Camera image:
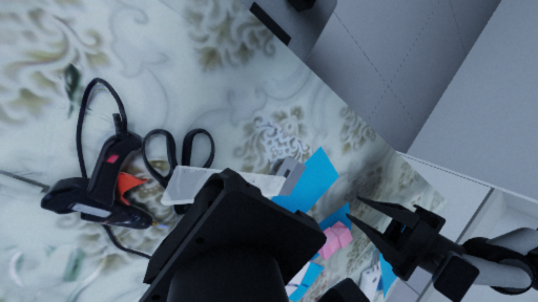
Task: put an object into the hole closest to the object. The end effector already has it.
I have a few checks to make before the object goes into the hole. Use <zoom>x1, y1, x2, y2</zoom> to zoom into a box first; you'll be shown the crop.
<zoom>230, 130, 340, 240</zoom>
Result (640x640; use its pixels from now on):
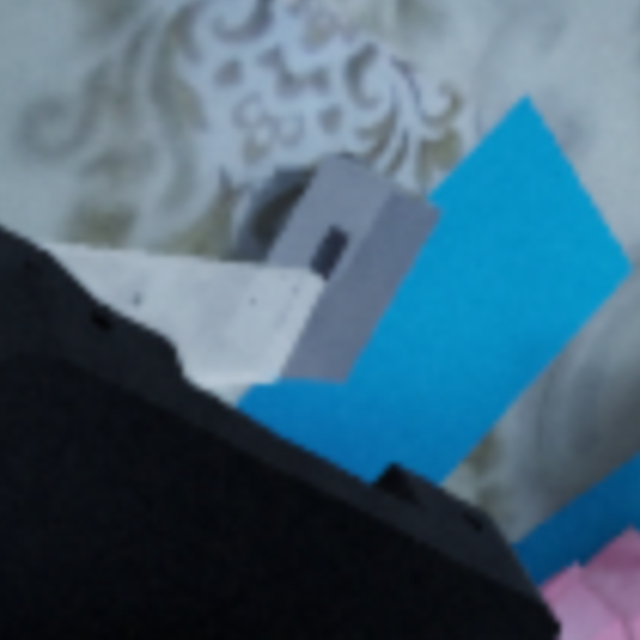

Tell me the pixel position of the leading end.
(293, 326)

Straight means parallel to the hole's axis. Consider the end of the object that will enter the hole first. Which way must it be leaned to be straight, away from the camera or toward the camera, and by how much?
Toward the camera, 3.4°

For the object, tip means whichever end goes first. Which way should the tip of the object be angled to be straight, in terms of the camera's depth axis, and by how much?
Toward the camera, 3.4°

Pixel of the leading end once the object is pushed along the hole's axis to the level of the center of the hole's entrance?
(297, 327)

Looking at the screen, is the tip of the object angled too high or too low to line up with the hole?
Too high

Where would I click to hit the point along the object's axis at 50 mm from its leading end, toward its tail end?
(200, 326)

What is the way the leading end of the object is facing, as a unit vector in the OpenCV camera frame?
[0.46, 0.15, 0.87]

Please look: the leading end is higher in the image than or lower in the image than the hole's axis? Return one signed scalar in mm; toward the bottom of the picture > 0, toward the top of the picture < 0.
+11.9

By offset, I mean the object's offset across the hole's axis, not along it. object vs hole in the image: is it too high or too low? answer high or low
low

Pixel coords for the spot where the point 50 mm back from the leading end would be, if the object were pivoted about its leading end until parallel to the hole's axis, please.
(190, 313)

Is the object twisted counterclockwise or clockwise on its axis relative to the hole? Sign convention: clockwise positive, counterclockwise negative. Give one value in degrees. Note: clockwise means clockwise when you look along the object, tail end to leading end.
-3.1

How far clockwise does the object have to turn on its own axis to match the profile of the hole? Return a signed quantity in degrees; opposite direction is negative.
+3.1
